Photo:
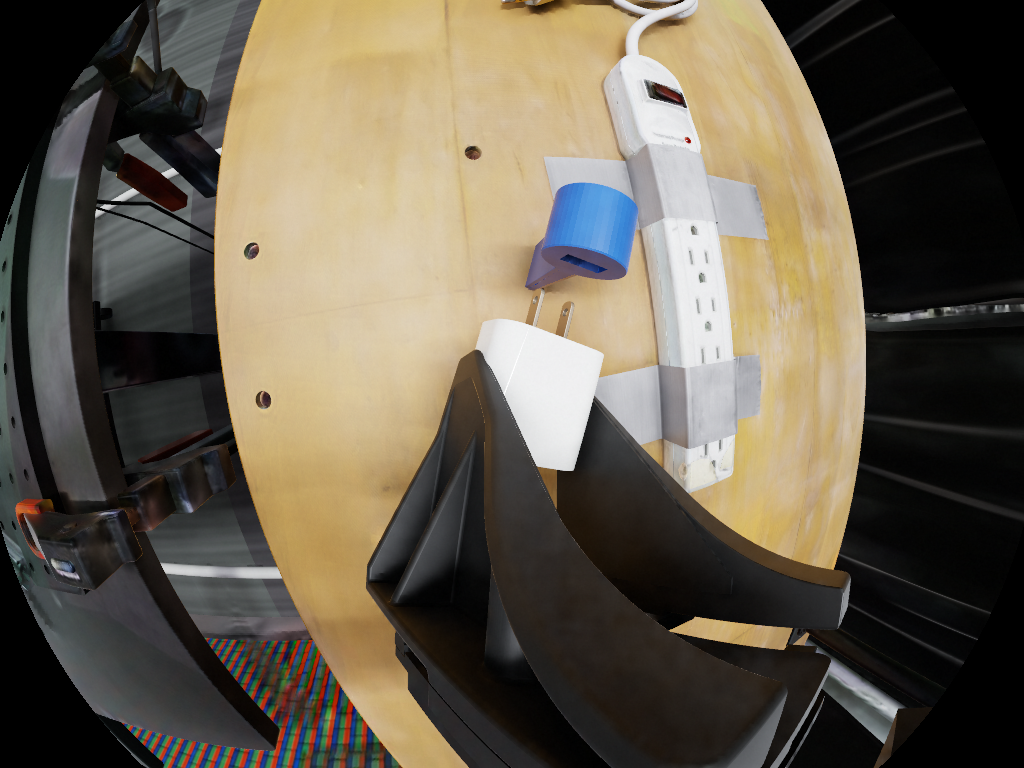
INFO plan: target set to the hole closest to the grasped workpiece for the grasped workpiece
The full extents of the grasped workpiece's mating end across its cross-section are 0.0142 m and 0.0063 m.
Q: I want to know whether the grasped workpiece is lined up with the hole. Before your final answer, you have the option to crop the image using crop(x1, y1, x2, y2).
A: crop(470, 200, 690, 420)
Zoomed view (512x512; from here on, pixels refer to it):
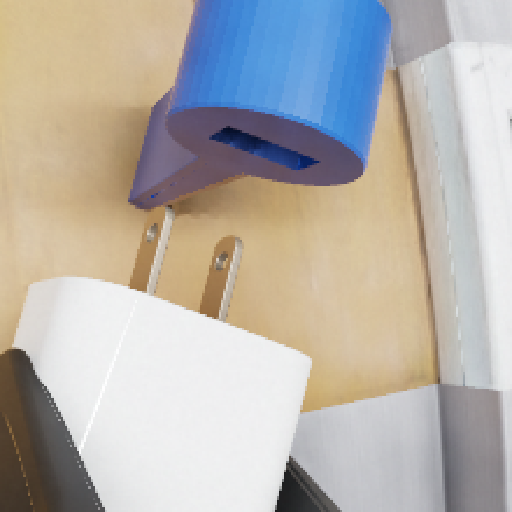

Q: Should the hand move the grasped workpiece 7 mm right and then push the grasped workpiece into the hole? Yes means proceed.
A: No. Tilt the grasped workpiece's tail end 4° to the far side, pivoting on its leading end. Turn it 10° counterclockwise, as seen from its tail end. Then make that move, and push it straight in.

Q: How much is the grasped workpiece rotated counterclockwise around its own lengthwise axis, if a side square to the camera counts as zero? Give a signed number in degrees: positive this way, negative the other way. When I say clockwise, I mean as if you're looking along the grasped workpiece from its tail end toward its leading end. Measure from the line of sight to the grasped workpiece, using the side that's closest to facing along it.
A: -28

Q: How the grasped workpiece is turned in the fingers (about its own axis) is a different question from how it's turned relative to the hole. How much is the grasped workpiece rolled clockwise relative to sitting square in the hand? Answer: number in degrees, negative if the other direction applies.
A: -5
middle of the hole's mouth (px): [264, 149]
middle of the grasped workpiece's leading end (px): [198, 223]
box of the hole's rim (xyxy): [208, 126, 320, 170]
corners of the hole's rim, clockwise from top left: [208, 137], [228, 126], [320, 161], [297, 170]
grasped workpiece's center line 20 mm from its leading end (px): [165, 348]
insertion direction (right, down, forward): [0.25, -0.97, -0.04]
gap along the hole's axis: 14 mm
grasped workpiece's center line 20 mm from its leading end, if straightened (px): [166, 349]
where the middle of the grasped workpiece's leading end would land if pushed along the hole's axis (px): [218, 138]
